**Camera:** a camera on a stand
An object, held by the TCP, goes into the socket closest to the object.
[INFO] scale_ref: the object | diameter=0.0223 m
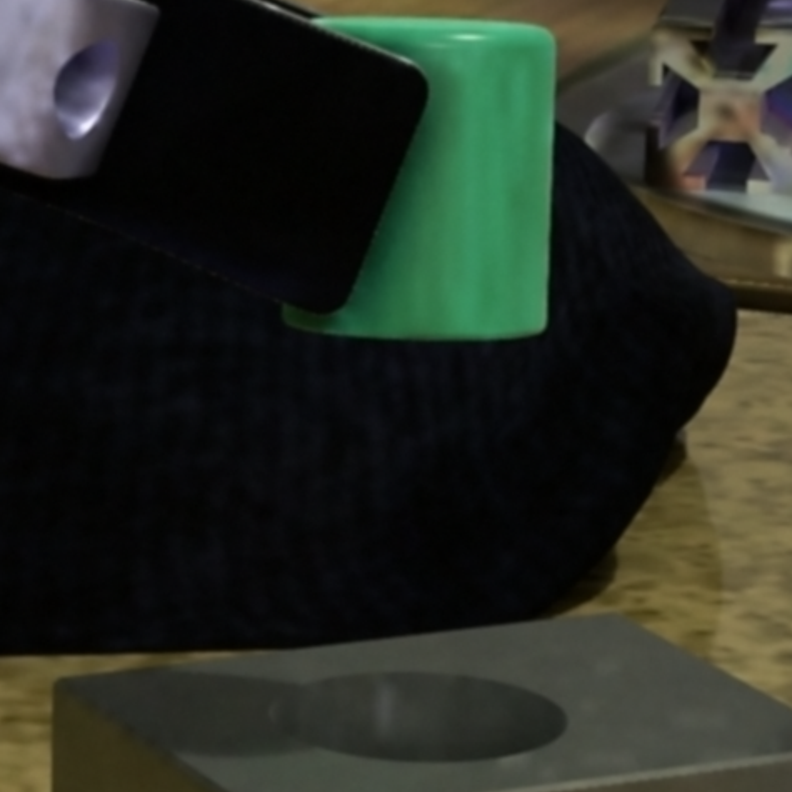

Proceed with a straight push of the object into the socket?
Not yet. Swing the object's tail end 8.1 degrees toward the camera, pivoting on its leading end. Shift the object 2 mm right. Then push it straight in.
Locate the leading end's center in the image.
[413, 326]
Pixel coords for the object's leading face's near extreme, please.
[413, 339]
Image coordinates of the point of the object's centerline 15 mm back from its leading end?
[420, 149]
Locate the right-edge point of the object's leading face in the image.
[545, 331]
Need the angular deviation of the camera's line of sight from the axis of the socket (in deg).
72.4
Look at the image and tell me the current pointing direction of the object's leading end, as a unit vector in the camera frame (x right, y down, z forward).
[-0.03, 0.99, 0.17]
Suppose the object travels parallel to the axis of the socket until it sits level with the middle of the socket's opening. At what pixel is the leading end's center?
[400, 715]
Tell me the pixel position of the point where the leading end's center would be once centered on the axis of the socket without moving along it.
[432, 327]
